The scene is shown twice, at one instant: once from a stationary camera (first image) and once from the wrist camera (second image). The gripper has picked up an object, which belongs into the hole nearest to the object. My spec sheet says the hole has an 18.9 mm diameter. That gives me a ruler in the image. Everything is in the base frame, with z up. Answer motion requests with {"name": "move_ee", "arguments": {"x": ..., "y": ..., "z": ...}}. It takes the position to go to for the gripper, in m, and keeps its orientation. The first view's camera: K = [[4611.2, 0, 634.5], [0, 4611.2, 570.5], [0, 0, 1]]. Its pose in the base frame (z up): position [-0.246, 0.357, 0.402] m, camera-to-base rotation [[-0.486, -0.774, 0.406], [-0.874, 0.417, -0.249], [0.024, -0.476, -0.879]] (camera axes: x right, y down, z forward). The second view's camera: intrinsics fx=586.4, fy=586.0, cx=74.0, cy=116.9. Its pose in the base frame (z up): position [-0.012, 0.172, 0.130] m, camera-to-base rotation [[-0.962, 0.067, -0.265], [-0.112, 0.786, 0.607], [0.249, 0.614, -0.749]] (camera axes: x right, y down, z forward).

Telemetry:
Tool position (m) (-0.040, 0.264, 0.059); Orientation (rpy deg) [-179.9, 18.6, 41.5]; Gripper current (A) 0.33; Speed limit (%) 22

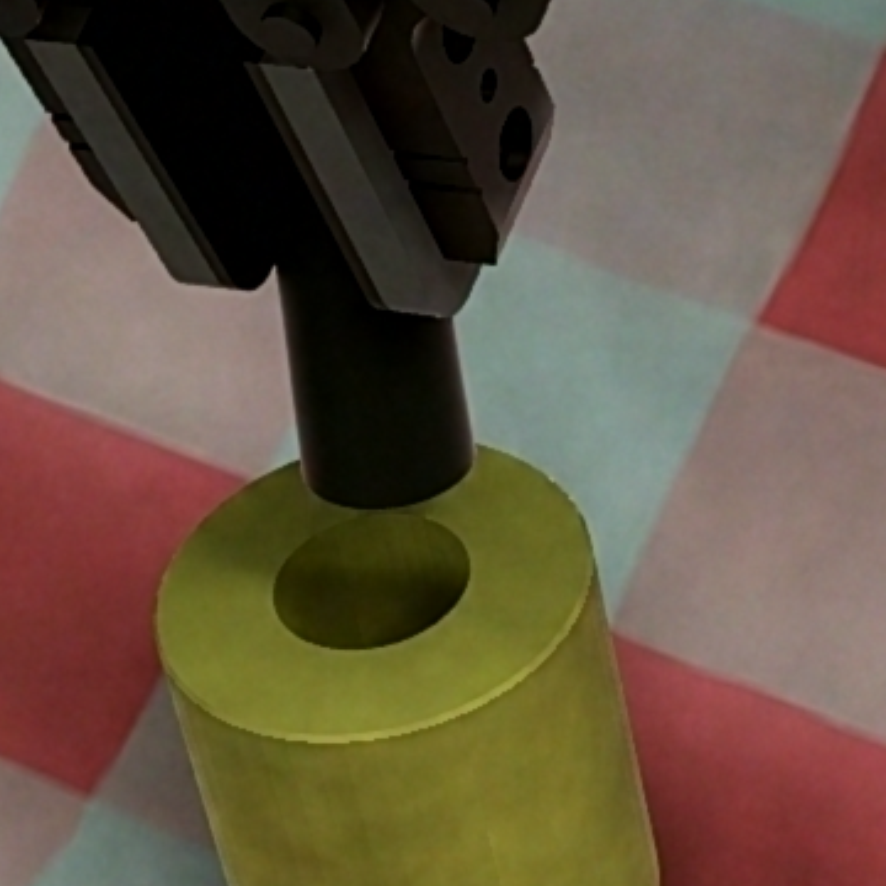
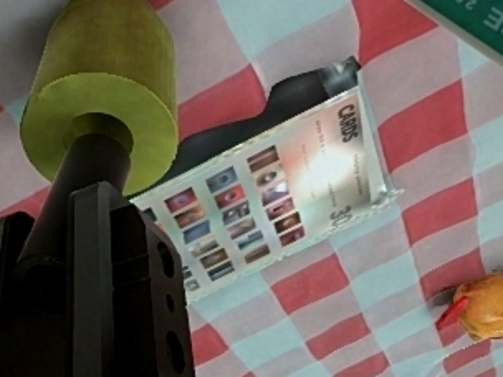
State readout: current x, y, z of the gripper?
(-0.040, 0.264, 0.059)
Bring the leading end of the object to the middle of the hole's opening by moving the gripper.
{"name": "move_ee", "arguments": {"x": -0.044, "y": 0.268, "z": 0.047}}
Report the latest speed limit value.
22%
